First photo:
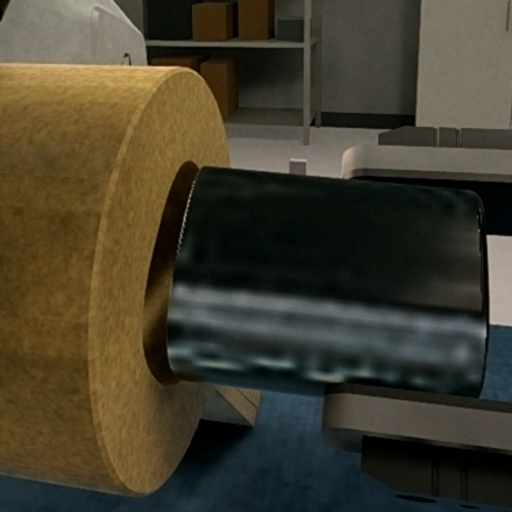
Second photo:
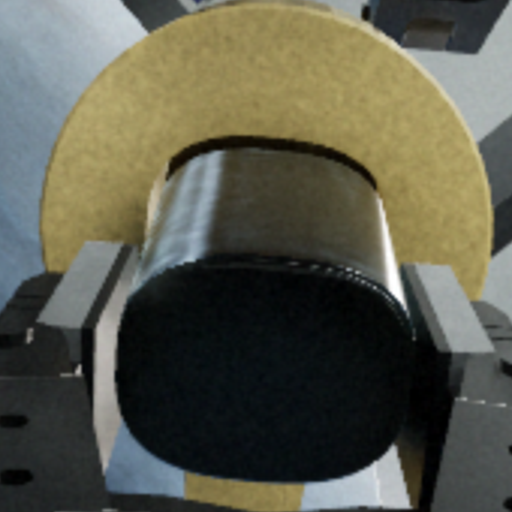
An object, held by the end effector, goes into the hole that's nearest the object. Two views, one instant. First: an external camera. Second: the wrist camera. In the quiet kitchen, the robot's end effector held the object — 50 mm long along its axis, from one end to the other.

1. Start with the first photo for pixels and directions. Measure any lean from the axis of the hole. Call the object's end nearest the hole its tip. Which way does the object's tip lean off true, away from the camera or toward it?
Toward
